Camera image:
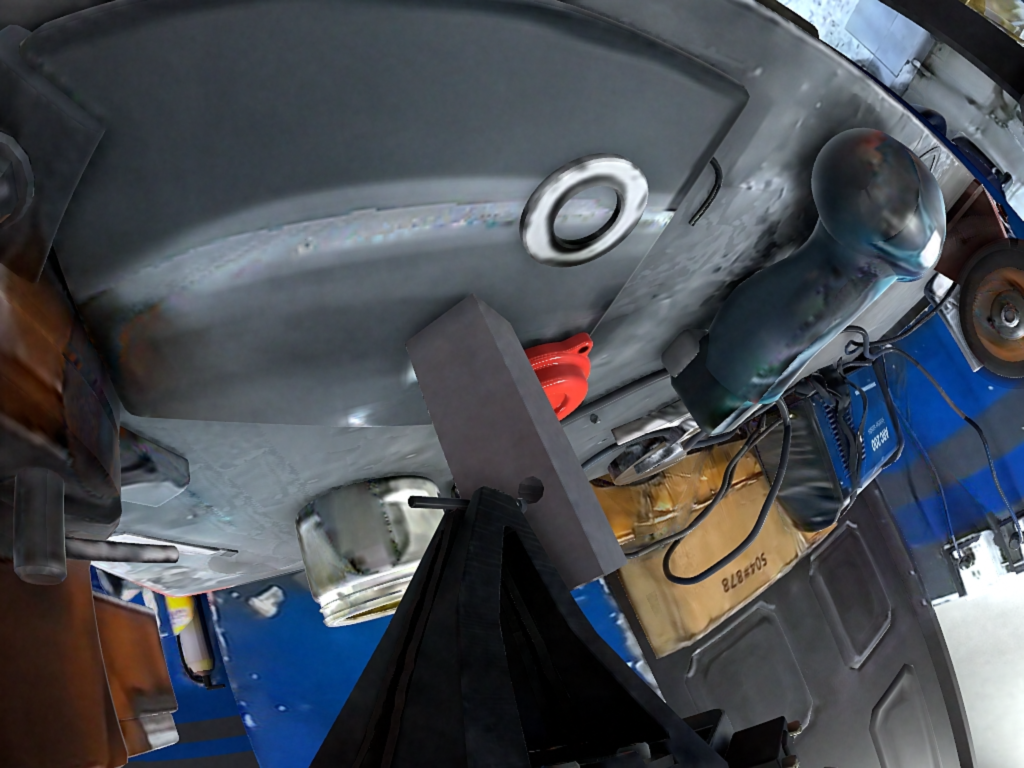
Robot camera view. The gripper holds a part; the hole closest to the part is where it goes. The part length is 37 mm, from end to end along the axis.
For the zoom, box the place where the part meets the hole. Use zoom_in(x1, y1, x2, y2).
zoom_in(440, 440, 590, 590)
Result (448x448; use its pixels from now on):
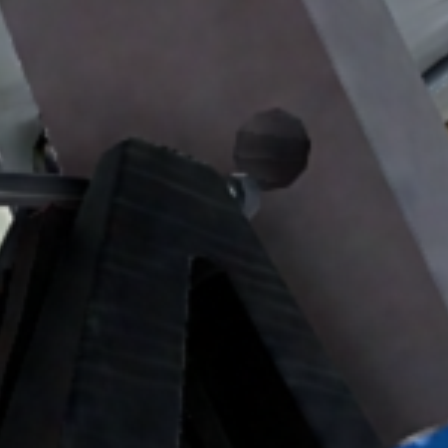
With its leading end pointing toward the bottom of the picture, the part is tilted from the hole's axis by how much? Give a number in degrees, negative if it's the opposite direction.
-1
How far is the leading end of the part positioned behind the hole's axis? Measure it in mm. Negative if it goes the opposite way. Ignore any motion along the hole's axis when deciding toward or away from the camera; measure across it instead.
1.2
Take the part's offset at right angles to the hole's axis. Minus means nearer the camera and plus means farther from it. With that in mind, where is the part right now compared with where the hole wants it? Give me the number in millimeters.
+1.2 mm
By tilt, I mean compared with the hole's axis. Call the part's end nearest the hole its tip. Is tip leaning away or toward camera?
toward
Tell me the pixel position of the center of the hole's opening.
(271, 149)
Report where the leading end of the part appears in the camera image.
(244, 197)
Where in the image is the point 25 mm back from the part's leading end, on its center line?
(38, 191)
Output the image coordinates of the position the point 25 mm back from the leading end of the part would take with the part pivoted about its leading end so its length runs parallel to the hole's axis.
(95, 192)
